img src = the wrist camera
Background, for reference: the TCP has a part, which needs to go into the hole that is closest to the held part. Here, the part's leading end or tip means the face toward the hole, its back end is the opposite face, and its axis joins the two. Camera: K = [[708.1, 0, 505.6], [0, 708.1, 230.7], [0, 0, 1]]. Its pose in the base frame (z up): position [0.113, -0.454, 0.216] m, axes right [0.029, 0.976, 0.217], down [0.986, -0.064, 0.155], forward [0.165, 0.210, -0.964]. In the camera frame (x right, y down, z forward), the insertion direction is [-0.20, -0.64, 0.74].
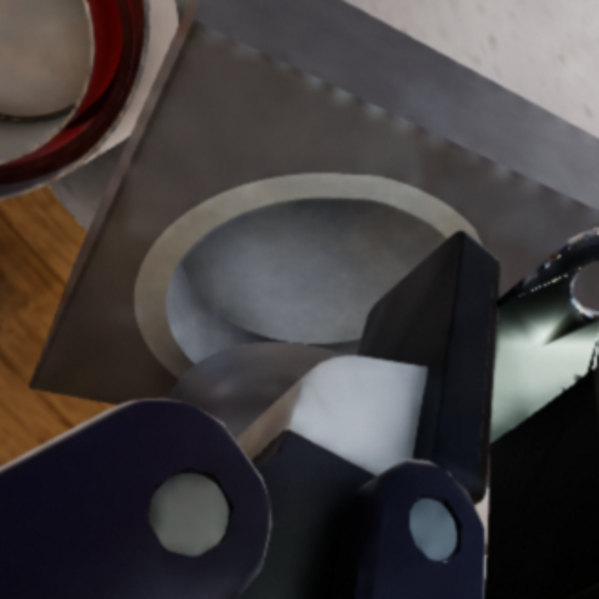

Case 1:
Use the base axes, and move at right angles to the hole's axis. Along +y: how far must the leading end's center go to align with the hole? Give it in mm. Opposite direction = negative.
6.9
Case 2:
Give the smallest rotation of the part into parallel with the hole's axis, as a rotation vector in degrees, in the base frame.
[-11, 4, 7]
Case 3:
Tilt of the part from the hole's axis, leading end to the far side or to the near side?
Far side
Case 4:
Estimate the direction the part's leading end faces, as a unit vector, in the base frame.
[-0.45, 0.23, -0.86]
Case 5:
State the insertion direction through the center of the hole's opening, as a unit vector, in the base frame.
[-0.52, 0.00, -0.86]
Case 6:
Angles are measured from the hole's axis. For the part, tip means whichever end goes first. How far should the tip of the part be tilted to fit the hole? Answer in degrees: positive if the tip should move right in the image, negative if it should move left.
-14°
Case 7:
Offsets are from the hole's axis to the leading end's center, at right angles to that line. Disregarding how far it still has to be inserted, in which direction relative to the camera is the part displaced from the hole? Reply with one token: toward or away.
away
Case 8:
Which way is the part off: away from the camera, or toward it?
away
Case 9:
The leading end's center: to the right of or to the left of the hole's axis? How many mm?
Left, 4.8 mm
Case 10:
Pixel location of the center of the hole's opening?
[327, 311]
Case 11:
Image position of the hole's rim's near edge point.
[328, 194]
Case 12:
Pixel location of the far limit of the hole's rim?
[325, 402]
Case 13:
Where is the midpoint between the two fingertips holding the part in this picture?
[496, 327]
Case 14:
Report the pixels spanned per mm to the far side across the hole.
3.7
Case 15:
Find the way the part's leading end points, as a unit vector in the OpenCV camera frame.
[0.02, -0.59, 0.81]
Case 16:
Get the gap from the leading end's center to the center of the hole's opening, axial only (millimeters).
7.9 mm
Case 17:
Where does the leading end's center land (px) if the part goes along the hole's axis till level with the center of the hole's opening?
[302, 397]
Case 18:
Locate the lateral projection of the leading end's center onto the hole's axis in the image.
[327, 343]
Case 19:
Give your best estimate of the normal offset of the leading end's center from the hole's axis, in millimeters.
26.2 mm
